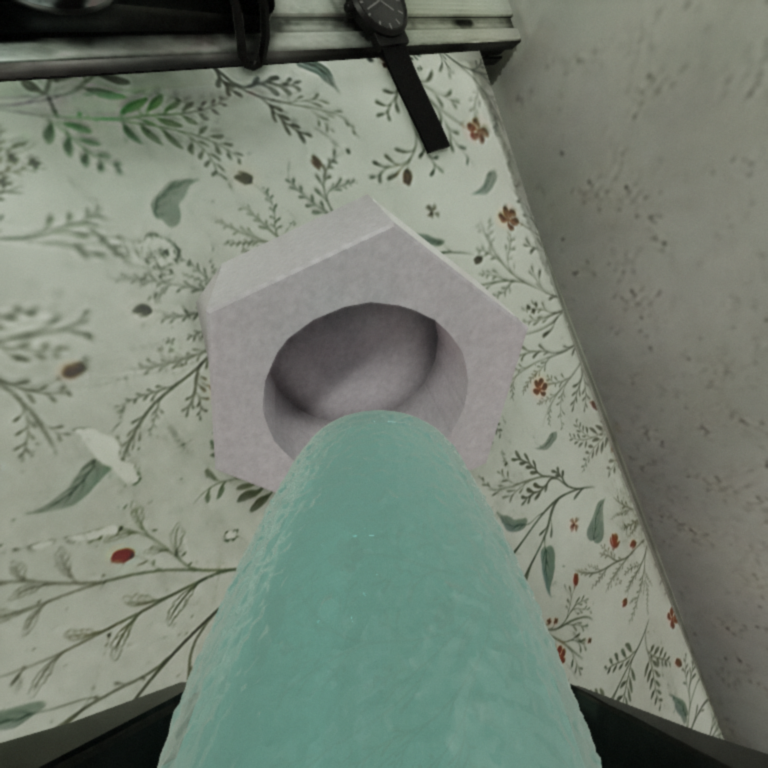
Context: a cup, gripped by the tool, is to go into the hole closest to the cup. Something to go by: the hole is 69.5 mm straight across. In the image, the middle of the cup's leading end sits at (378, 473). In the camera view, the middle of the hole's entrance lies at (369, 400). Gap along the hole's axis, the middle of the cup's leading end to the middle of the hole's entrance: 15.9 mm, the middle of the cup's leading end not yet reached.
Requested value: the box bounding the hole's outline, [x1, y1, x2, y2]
[263, 303, 467, 478]

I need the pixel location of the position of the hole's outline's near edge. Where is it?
(343, 306)

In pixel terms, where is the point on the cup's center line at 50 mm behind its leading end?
(378, 618)

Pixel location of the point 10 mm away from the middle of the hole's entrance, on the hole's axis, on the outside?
(374, 417)

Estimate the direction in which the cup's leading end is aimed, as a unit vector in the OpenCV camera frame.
[-0.01, -0.52, 0.85]

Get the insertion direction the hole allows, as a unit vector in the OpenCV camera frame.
[-0.19, -0.51, 0.84]

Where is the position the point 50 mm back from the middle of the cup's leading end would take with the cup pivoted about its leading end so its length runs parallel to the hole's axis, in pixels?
(416, 613)

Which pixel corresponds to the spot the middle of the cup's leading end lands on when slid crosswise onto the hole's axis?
(377, 428)

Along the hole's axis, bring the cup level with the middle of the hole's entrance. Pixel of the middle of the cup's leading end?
(370, 443)

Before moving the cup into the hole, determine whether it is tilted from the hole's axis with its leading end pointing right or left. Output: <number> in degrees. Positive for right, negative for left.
+10

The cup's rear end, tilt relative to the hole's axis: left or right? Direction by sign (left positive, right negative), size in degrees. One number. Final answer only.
+10

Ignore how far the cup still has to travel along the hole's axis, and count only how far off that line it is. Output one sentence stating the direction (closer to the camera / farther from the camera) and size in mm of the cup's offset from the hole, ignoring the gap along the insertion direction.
The cup is 18.1 mm farther from the camera.

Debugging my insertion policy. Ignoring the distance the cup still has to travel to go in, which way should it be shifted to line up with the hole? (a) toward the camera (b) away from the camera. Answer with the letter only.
a
